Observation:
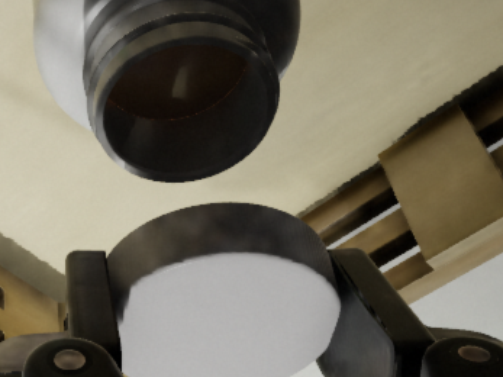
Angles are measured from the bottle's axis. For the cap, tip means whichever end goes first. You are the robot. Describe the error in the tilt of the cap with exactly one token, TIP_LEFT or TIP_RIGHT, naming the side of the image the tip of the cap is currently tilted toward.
TIP_RIGHT

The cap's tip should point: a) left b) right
a

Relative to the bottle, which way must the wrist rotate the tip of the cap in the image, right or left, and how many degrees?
Left, 3 degrees

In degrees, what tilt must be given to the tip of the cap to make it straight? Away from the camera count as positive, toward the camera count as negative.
+3°

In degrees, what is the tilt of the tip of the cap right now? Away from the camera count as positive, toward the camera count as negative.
-3°

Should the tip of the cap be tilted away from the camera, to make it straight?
Yes

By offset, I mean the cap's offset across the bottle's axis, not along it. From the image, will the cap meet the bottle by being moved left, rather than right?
No

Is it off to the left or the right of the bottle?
left

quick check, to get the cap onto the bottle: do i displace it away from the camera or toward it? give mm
toward the camera, 11.6 mm

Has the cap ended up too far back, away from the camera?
Yes
